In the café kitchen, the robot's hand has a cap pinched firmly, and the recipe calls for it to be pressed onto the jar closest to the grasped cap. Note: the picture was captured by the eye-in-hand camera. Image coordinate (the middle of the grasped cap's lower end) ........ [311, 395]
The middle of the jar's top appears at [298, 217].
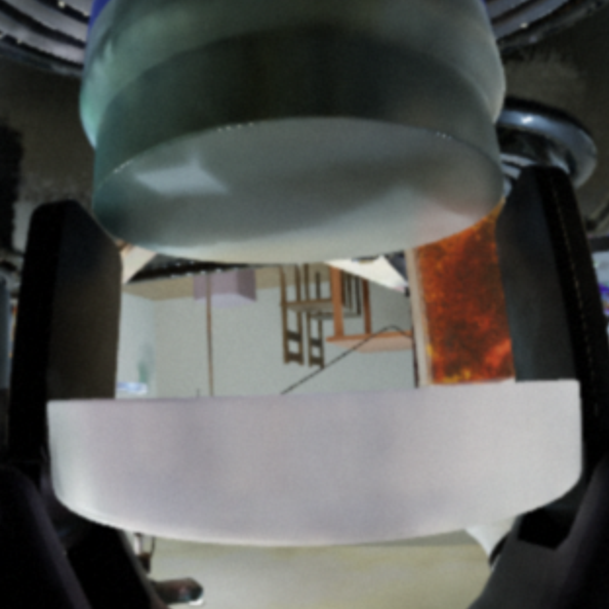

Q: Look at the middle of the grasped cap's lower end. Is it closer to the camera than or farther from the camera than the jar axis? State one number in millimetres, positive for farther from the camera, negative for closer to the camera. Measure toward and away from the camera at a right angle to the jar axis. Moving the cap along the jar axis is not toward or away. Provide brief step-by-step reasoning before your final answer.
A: Leading end at [311, 395], jar at [298, 217]
Gap along the axis ≈ 25.3 mm
Pushed straight on, it lands at [301, 208]
Its miss has a component of 9.4 px closer to the camera
Scale that way ≈ 2.29 px/mm
Offset = 9.4 / 2.29 = 4.1 mm
Answer: -4.1
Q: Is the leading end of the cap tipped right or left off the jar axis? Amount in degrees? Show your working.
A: Leading end at [311, 395]
10 mm back along its center line: [313, 471]
If it were straight, that would be at [314, 471]
The difference has a component of 1.4 px left
At about 7.72 px/mm, that's 1.4 / 7.72 = 0.2 mm
Its back end leans asin(0.2 / 10) = 1° that way, so its leading end points right
Answer: 1° right
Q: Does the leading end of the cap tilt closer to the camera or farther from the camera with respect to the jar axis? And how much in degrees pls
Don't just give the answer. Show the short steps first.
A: If it were straight, the cap would be seen about 91° from end-on
It's seen about 89° from end-on
Its back end leans 91 - 89 = 2° closer to the camera, so its leading end points farther from the camera
Answer: 2° farther
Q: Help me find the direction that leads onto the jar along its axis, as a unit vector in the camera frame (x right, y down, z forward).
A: [-0.04, -0.99, 0.11]
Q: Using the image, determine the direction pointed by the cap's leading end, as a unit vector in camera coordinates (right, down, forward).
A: [-0.02, -0.99, 0.13]
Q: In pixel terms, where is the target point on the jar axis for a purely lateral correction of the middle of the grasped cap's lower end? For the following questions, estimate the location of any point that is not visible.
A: [306, 395]
